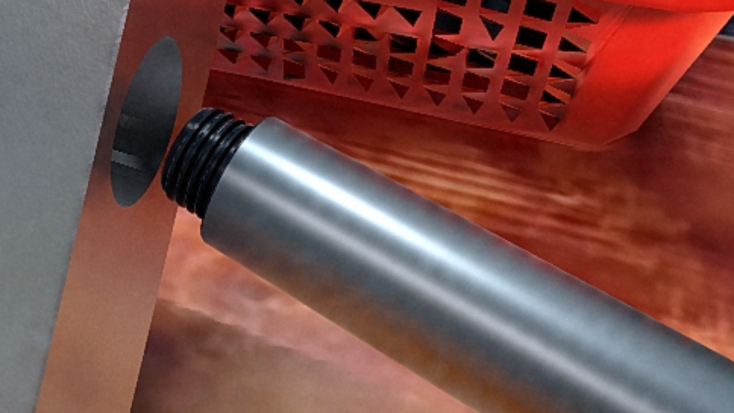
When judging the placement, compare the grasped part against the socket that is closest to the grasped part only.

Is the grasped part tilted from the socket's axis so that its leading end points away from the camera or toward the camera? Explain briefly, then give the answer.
If it were straight, the grasped part would be seen about 74° from end-on
It's seen about 72° from end-on
Its back end leans 74 - 72 = 2° toward the camera, so its leading end points away from the camera
Final answer: Away
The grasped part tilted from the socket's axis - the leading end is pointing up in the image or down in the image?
Up
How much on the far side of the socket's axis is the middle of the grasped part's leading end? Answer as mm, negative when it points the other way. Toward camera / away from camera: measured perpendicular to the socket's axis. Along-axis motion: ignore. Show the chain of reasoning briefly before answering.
Leading end at (186, 148), socket at (148, 122)
Gap along the axis ≈ 4.7 mm
Pushed straight in, it lands at (163, 141)
Its miss has a component of 19.0 px away from the camera
Scale that way ≈ 1.68 px/mm
Offset = 19.0 / 1.68 = 11.3 mm
Final answer: 11.3
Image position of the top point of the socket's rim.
(172, 38)
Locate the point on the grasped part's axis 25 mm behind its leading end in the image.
(307, 218)
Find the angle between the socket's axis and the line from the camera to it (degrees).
72
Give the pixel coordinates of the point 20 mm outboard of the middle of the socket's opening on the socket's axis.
(257, 154)
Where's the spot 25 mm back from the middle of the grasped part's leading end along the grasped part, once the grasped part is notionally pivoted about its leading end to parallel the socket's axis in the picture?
(320, 188)
